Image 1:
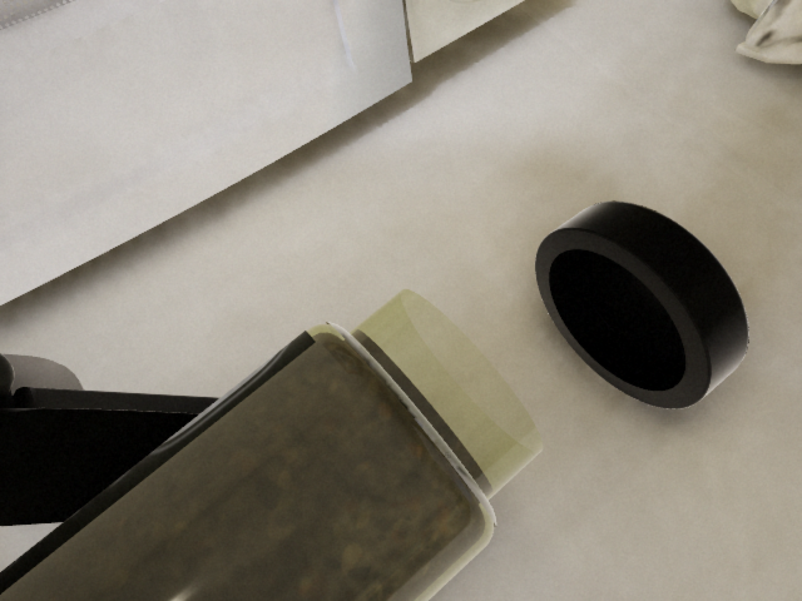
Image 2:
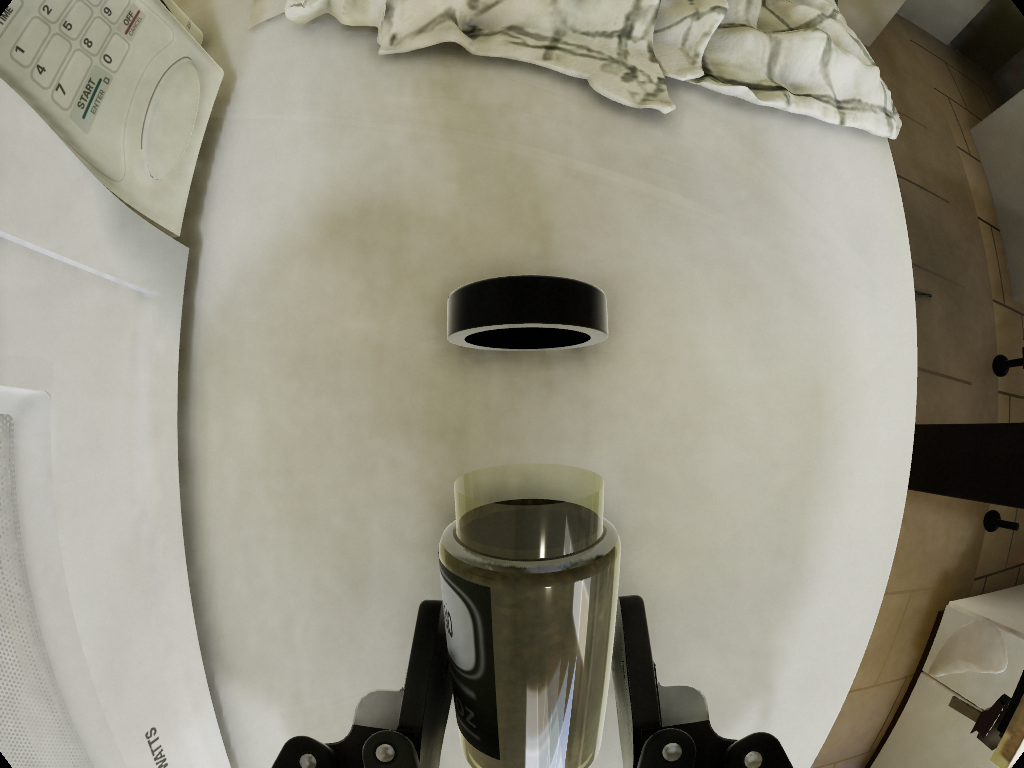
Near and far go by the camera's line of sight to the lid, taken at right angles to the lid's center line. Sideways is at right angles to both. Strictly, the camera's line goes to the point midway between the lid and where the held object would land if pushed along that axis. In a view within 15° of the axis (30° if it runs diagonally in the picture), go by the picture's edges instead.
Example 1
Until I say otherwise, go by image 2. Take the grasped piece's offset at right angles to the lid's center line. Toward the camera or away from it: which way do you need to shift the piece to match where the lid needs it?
Away
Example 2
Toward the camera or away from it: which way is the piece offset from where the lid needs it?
Toward
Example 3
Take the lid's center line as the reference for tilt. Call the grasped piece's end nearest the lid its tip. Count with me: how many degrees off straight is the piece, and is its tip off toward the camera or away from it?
7 degrees, toward the camera.
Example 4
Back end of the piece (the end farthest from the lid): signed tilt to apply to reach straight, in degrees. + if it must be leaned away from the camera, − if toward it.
-7°
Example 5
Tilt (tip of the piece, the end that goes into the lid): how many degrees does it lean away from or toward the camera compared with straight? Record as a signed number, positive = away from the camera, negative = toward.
-7°
